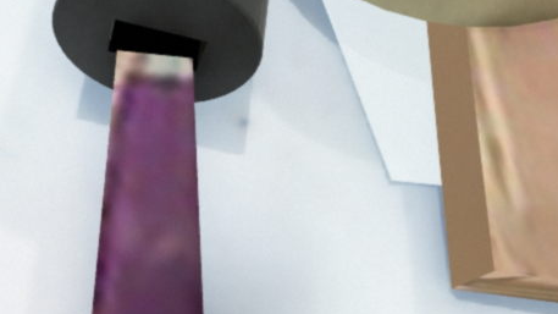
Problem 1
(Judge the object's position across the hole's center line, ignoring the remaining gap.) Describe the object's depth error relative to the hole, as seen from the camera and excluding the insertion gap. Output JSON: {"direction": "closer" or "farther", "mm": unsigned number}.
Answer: {"direction": "farther", "mm": 3}
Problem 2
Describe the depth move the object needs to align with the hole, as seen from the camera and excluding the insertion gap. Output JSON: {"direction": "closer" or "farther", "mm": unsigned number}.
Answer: {"direction": "closer", "mm": 3}
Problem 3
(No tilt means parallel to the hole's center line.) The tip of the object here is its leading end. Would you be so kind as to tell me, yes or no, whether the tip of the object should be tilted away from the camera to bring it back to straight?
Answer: No
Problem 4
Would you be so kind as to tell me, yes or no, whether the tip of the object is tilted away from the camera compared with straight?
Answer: Yes
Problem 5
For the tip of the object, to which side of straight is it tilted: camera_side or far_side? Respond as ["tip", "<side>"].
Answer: ["tip", "far_side"]
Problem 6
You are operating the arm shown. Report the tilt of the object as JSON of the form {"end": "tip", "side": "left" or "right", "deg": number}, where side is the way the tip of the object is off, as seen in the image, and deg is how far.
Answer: {"end": "tip", "side": "left", "deg": 8}
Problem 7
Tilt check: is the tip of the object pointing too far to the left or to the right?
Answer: left
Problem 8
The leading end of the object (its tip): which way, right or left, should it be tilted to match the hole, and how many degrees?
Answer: Right, 8°
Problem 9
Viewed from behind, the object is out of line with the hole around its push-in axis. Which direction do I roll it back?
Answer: Clockwise
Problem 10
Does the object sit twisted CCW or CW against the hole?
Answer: It sits twisted 7° CCW.
